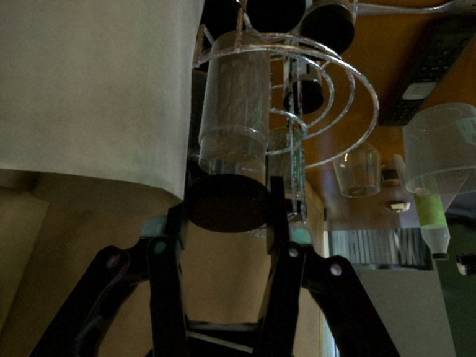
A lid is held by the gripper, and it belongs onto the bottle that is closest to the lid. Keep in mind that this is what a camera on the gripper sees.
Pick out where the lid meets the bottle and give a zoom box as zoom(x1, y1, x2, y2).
zoom(170, 90, 320, 240)
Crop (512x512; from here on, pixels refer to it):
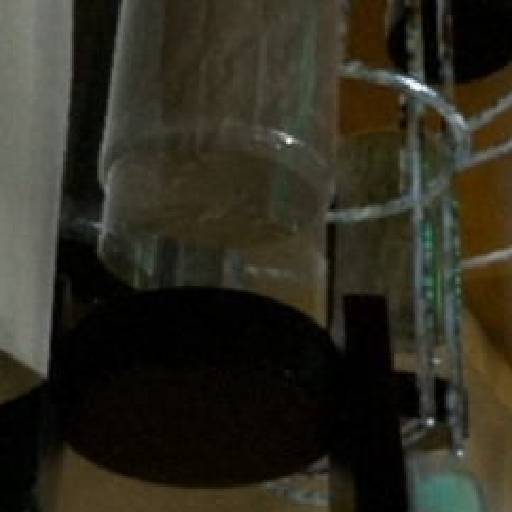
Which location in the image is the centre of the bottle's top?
[216, 203]
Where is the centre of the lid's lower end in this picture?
[201, 365]
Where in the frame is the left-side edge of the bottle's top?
[112, 195]
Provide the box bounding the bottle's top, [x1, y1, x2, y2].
[113, 149, 318, 248]
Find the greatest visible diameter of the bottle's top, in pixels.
205 px
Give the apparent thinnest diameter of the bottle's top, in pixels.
99 px
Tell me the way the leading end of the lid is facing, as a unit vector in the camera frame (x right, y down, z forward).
[0.02, -0.82, 0.57]
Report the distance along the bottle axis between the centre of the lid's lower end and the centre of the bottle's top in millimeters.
31.7 mm
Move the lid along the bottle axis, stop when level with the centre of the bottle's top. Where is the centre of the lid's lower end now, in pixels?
[214, 195]
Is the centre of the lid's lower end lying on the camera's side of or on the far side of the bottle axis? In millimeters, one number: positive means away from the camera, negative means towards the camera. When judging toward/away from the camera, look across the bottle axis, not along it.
-3.1
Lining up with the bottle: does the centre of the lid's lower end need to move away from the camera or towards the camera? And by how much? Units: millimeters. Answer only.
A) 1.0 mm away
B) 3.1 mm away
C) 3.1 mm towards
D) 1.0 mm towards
B
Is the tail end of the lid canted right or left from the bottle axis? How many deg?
Right, 2°
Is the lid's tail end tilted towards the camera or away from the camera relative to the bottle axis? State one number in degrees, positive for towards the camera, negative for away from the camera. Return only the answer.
13
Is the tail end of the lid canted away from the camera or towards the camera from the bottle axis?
Towards
